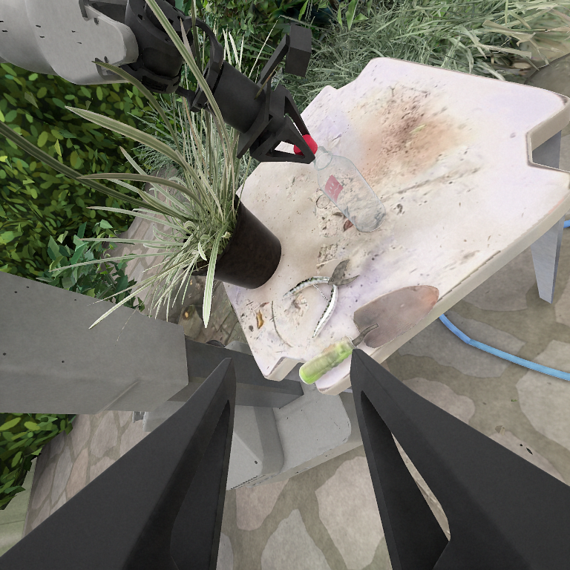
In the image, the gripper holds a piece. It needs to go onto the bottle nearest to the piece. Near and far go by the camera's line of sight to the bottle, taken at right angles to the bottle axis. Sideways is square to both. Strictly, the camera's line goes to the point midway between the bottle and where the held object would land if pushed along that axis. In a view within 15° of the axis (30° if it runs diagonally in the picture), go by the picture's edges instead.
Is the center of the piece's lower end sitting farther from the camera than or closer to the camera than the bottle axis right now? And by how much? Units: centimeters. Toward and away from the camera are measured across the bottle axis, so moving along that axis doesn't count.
Hard to tell from this view: somewhere between 0.30 cm closer and 0.80 cm farther. I'd look again from closer, or from another side.
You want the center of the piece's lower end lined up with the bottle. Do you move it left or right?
right
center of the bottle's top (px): (317, 153)
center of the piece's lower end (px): (308, 151)
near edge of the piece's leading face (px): (312, 156)
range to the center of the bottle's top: 46.9 cm
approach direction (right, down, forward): [0.62, 0.34, 0.70]
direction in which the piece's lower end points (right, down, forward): [0.61, 0.35, 0.71]
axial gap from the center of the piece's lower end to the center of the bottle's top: 0.88 cm
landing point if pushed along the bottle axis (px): (311, 155)
